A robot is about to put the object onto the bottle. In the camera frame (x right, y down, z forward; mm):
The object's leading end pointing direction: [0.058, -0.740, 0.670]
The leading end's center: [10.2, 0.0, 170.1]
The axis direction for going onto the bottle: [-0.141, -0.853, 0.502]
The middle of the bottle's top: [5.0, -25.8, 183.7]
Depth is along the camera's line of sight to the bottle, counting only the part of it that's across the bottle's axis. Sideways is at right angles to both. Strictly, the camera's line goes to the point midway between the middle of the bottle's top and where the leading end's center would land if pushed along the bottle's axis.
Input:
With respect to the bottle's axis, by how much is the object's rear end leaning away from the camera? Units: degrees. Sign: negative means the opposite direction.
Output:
-13

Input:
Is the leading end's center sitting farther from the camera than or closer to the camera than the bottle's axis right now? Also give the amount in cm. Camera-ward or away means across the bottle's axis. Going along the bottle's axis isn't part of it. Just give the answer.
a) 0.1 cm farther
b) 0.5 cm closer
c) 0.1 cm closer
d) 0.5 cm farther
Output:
a

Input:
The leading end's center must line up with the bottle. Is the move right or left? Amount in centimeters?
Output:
0.1 cm left

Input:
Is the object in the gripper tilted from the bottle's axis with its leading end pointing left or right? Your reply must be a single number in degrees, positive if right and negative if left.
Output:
9
